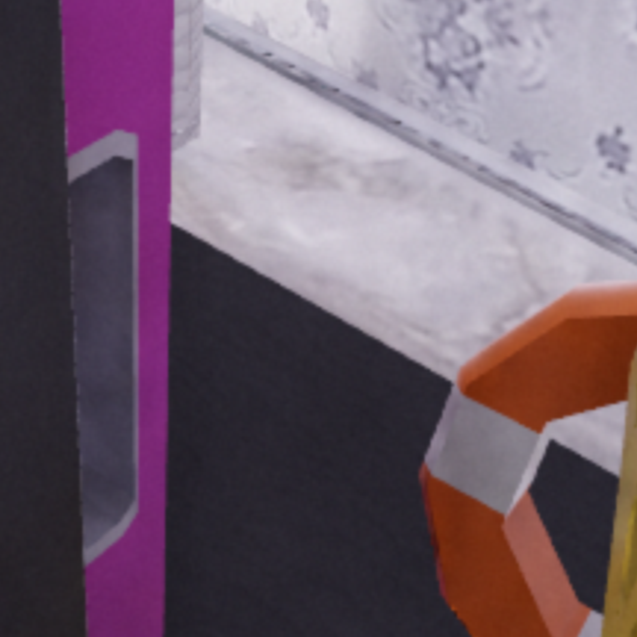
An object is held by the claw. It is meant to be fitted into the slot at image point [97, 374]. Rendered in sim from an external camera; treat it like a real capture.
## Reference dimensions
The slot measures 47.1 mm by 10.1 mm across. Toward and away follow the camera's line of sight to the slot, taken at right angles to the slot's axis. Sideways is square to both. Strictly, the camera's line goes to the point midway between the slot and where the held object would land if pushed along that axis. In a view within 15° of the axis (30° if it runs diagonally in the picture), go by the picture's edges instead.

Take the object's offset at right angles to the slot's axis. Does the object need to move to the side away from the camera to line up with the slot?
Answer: No

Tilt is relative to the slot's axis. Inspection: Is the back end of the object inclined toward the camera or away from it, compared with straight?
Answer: The back end is inclined 7° away from the camera.

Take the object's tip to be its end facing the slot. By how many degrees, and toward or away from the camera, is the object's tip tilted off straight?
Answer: 7 degrees, toward the camera.

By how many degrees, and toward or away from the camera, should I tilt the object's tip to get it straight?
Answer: 7 degrees, away from the camera.

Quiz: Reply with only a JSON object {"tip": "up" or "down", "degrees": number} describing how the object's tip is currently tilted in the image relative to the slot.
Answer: {"tip": "down", "degrees": 3}

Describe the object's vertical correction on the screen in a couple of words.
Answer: Move it down
